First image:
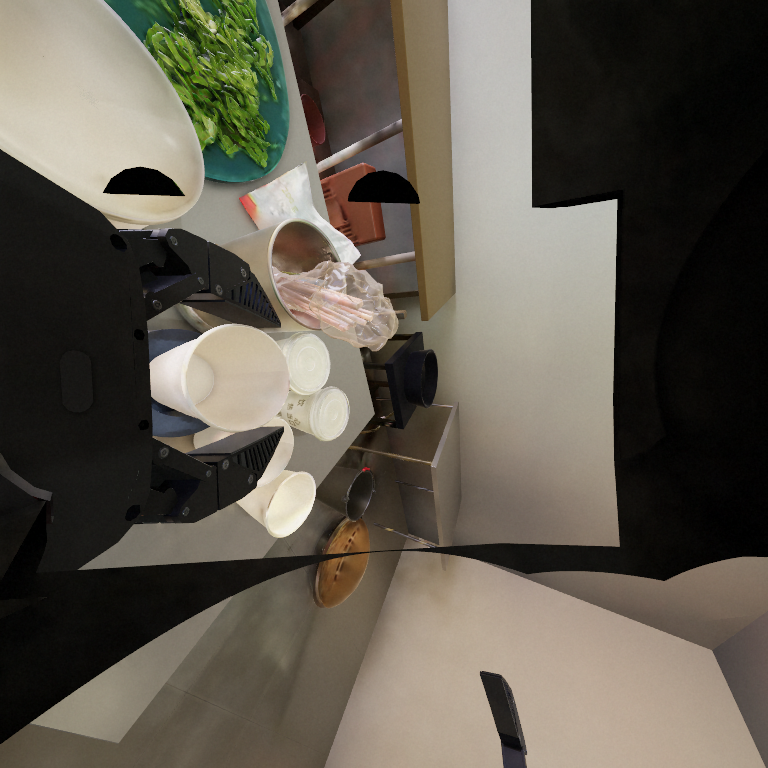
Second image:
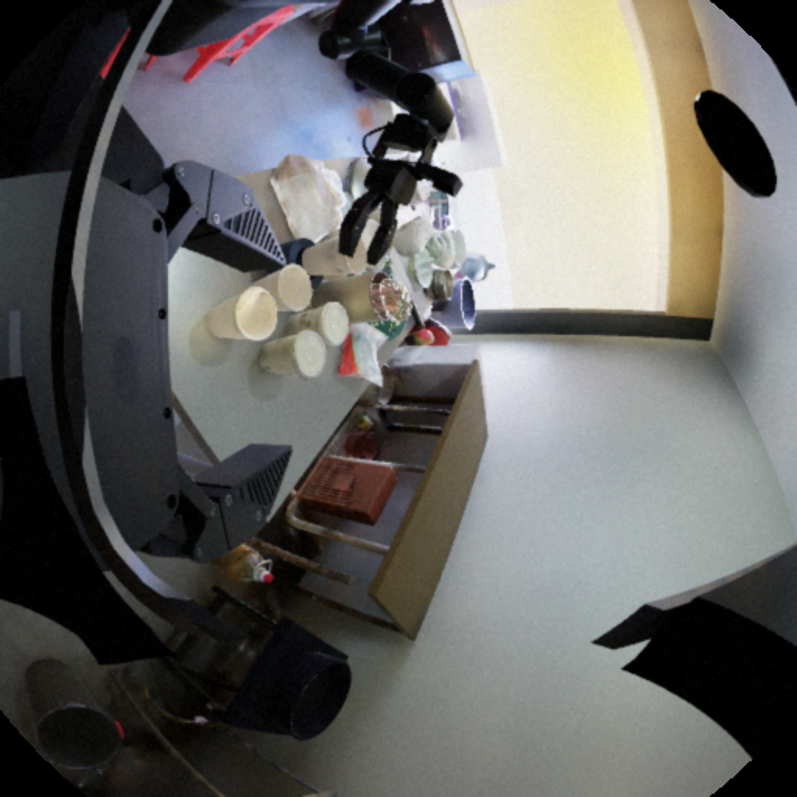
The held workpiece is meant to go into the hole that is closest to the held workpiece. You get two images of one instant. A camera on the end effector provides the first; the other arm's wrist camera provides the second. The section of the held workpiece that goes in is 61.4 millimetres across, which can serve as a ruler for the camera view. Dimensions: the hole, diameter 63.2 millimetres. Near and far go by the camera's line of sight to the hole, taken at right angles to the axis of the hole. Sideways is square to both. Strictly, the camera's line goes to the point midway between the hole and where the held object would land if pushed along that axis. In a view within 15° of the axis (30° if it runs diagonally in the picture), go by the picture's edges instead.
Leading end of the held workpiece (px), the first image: (181, 379)
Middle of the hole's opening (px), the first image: (185, 383)
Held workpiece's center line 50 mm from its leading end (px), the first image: (210, 379)
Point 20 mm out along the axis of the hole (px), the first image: (196, 385)
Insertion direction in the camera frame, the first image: [-0.89, -0.07, 0.46]
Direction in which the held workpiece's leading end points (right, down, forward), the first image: [-0.89, 0.00, 0.46]
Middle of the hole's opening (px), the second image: (307, 263)
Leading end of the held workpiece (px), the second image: (310, 261)
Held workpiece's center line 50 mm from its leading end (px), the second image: (332, 257)
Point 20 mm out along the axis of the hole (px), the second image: (315, 261)
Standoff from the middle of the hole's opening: 2.8 mm
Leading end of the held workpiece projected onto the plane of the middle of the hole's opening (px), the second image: (309, 262)
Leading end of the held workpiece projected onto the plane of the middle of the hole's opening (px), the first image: (179, 379)
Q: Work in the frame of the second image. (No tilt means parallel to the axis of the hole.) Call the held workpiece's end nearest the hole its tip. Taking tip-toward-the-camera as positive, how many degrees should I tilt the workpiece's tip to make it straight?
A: -4 degrees
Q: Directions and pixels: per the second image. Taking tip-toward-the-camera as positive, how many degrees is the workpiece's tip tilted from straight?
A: 4 degrees
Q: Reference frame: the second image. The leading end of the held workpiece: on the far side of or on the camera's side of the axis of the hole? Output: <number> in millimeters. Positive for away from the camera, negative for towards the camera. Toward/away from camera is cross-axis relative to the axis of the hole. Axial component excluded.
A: 5.4
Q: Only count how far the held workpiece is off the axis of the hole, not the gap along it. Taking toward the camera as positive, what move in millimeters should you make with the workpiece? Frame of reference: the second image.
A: 5.4 mm
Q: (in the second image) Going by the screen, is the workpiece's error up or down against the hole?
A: The error is up on the screen.
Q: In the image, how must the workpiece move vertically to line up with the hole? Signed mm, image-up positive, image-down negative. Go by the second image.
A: -2.8 mm
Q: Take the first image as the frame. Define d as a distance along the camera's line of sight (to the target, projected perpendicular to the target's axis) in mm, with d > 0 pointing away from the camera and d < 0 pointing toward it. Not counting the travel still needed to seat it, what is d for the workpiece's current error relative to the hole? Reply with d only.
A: -5.0
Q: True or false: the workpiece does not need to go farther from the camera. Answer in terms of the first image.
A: False
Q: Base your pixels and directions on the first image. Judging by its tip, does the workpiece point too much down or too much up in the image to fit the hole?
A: down
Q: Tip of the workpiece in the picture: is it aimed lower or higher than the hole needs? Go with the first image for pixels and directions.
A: lower
